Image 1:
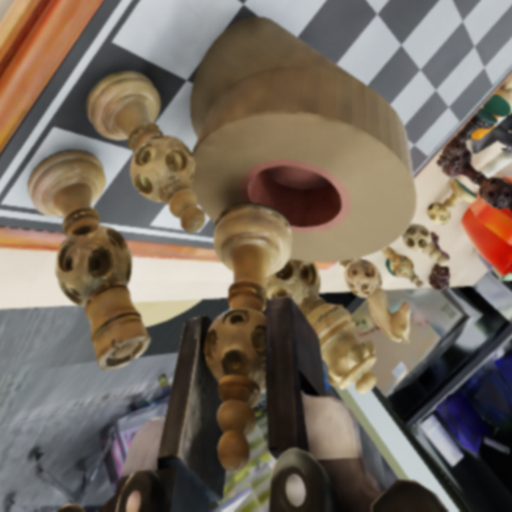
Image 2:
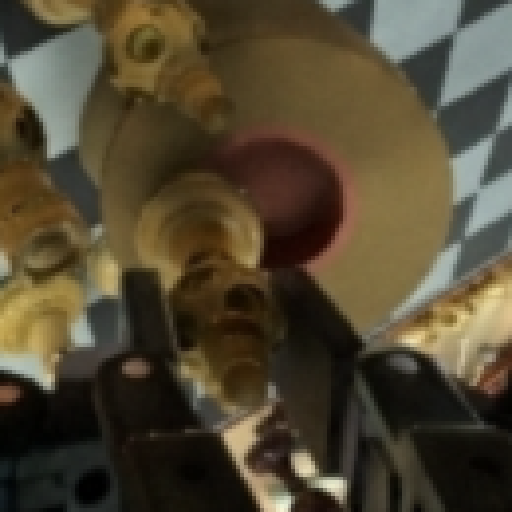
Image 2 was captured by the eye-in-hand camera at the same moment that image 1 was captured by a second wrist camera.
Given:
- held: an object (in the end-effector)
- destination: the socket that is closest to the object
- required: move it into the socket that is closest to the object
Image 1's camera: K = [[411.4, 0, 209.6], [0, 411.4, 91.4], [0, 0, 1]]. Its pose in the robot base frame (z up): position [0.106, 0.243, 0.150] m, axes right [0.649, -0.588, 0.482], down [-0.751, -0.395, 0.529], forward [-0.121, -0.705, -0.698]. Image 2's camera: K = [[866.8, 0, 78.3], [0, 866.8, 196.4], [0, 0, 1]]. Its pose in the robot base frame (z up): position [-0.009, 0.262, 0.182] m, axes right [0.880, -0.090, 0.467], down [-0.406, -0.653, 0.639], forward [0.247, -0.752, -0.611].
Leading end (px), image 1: [253, 230]
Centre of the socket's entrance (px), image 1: [293, 198]
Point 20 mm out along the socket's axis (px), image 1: [286, 247]
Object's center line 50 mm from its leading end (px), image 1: [240, 379]
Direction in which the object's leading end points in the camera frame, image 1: [0.16, -0.50, 0.85]
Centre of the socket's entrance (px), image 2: [270, 206]
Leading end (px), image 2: [197, 229]
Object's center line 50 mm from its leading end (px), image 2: [232, 335]
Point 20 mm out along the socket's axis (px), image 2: [273, 243]
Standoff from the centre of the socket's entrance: 9 mm
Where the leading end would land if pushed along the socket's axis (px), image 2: [198, 213]
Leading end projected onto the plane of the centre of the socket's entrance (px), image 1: [257, 209]
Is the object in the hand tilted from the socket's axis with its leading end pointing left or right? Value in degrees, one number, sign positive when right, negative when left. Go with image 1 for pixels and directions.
-5.9
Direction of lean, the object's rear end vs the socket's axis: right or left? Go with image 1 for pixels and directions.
Right
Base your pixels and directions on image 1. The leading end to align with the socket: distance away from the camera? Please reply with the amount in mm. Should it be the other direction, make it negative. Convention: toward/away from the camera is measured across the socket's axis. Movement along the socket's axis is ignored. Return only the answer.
-11
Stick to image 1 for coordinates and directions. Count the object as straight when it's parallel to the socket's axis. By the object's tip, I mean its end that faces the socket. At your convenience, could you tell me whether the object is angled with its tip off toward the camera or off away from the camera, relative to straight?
Away
